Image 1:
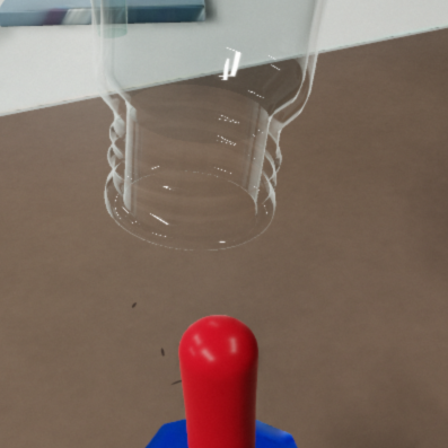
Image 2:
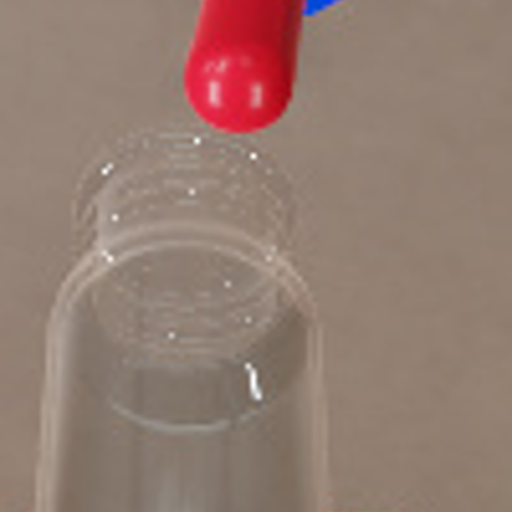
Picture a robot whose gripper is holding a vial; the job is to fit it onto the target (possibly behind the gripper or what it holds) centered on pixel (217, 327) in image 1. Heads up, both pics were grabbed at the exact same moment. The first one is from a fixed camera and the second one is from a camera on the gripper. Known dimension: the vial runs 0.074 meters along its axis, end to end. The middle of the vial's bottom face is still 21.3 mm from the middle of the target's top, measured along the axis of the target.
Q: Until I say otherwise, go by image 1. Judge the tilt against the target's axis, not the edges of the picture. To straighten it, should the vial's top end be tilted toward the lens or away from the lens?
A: Toward the lens, 2 degrees.
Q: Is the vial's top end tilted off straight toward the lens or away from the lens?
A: Away from the lens, 2 degrees.
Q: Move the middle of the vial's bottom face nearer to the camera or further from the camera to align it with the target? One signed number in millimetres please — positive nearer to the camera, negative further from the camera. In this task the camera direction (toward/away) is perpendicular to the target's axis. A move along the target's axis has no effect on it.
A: +2
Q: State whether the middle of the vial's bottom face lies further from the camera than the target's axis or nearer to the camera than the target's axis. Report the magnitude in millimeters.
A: Further, 2 mm
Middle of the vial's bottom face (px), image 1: (189, 206)
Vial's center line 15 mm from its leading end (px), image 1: (199, 104)
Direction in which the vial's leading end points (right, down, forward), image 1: [-0.09, 0.82, 0.57]
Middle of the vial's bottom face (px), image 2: (186, 208)
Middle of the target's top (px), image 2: (233, 107)
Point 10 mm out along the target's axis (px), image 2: (222, 163)
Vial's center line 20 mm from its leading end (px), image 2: (184, 345)
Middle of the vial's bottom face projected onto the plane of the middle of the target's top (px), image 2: (213, 83)
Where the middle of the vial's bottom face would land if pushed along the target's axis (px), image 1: (196, 319)
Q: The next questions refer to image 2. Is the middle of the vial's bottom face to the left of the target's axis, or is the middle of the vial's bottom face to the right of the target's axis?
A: Left
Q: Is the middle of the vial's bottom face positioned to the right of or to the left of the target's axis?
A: Left
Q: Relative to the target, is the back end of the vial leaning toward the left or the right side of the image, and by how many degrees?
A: Toward the right side, 8 degrees
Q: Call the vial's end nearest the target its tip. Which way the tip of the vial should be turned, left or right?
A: It should be turned to the right.
